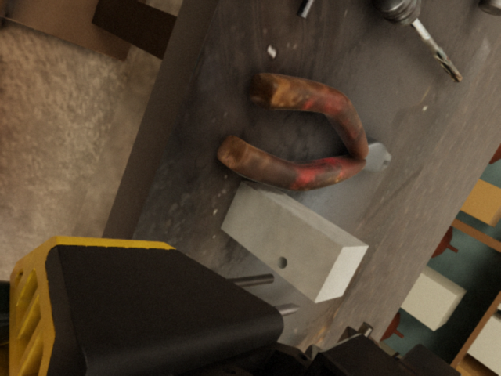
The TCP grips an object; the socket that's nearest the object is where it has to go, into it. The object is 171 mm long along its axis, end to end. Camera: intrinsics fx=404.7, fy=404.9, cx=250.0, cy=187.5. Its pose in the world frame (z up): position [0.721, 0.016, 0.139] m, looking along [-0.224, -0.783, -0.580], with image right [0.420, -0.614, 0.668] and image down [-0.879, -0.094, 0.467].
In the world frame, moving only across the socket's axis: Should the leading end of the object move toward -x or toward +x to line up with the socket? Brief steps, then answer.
Move toward the bottom of the picture ≈ -7.1 mm, along [-0.76, 0.00, 0.65]
Move away from the viewer ≈ -1.9 mm, along [-0.65, 0.00, -0.76]
x: -7.1 × -0.76 + -1.9 × -0.65 = 6.6 mm
Final answer: +x

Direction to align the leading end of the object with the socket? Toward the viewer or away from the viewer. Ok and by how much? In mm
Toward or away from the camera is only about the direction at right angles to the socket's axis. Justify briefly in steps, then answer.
Leading end at (271, 278), socket at (282, 262)
Gap along the axis ≈ 8.8 mm
Pushed straight in, it lands at (280, 277)
Its miss has a component of 3.1 px away from the viewer
Scale that way ≈ 1.61 px/mm
Offset = 3.1 / 1.61 = 1.9 mm
Final answer: 1.9 mm toward

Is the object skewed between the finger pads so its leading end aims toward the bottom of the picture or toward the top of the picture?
up

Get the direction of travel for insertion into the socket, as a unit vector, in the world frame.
[0.00, -1.00, 0.00]

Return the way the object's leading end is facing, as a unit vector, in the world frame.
[-0.02, -1.00, 0.02]

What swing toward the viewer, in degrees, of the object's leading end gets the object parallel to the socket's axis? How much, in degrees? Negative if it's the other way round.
0

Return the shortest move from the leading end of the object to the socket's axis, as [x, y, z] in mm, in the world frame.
[6.6, 0.0, -3.2]

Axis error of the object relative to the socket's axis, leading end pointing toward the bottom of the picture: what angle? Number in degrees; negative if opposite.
1
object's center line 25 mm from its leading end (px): (238, 281)
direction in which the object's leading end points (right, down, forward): [0.62, 0.12, 0.78]
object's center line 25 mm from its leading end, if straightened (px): (239, 282)
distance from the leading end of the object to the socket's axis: 7.4 mm
